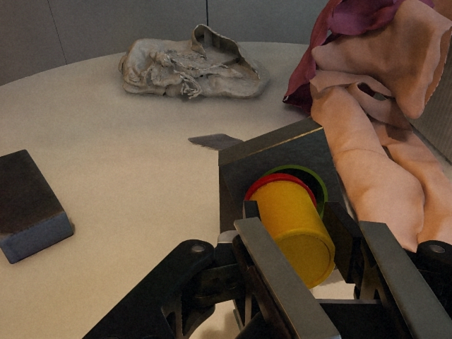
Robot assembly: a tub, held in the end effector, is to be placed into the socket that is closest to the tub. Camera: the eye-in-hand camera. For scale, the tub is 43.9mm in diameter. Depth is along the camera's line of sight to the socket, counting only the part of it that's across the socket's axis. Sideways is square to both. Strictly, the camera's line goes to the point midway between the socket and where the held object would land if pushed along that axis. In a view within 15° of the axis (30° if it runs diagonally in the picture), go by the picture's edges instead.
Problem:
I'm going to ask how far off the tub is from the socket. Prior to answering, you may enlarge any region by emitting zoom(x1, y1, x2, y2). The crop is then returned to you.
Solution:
zoom(200, 110, 380, 290)
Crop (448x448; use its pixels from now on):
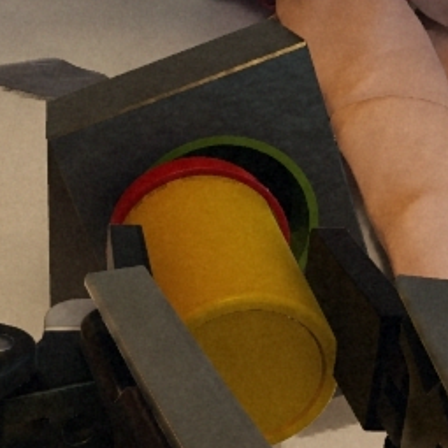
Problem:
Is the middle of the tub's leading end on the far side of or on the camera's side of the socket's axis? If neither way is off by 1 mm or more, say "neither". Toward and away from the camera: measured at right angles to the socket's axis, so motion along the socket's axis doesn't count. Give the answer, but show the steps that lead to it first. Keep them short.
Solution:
Leading end at [191, 232], socket at [219, 229]
Gap along the axis ≈ 1.9 mm
Pushed straight in, it lands at [190, 229]
Its miss has a component of 11.3 px towards the camera
Scale that way ≈ 3.6 px/mm
Offset = 11.3 / 3.6 = 3.1 mm
So: camera's side
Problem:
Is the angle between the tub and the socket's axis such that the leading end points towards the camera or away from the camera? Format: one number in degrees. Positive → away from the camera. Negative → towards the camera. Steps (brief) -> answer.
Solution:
If it were straight, the tub would be seen about 27° from end-on
It's seen about 30° from end-on
Its tail end leans 30 - 27 = 3° away from the camera, so its leading end points towards the camera
So: -3
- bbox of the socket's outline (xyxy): [130, 145, 309, 308]
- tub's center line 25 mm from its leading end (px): [211, 286]
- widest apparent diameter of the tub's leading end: 169 px
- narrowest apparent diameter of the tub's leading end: 146 px
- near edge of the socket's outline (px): [186, 152]
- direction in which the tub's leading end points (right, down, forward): [-0.03, -0.38, 0.92]
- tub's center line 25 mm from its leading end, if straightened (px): [210, 280]
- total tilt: 4°
